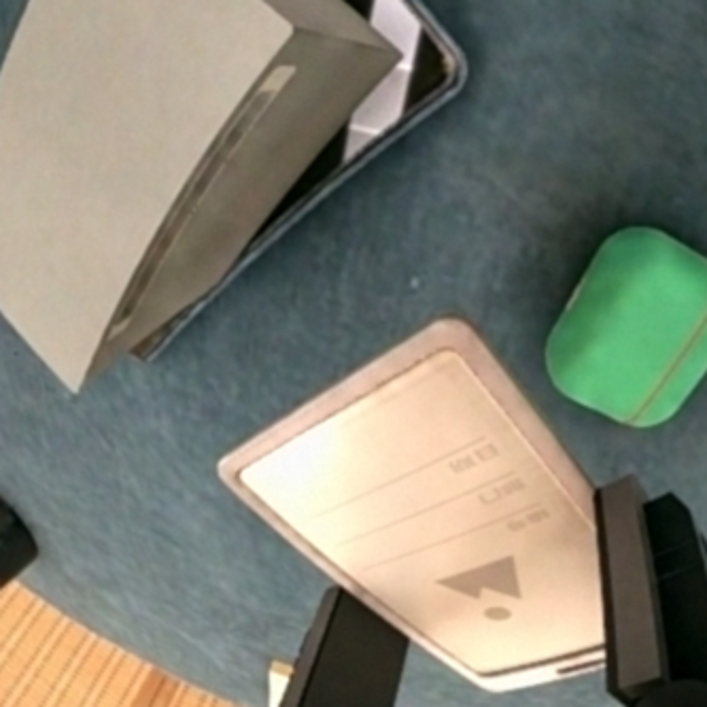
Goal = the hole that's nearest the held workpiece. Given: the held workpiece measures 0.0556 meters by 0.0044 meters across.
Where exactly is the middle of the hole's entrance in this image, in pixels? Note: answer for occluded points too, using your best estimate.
(178, 221)

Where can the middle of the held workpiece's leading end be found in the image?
(310, 400)

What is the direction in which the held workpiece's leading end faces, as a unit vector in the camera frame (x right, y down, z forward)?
[-0.61, -0.73, -0.31]

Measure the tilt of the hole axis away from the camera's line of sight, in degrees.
73

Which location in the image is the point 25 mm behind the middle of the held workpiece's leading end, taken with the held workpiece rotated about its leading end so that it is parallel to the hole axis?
(425, 499)

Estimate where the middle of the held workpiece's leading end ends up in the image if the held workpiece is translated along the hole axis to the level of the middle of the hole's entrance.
(139, 235)

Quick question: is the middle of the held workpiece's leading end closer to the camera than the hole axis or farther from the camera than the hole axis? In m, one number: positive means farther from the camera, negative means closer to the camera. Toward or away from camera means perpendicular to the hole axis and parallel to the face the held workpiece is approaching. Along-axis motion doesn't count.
-0.0105

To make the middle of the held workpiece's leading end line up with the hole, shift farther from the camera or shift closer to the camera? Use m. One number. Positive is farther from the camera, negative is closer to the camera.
0.0105

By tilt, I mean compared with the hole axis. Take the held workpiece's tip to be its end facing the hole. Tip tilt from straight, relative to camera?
6° toward the camera.

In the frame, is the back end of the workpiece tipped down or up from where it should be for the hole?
down

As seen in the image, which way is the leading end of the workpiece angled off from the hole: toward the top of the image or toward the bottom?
top

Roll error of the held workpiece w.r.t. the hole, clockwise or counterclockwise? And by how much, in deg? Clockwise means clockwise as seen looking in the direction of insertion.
1 degree clockwise
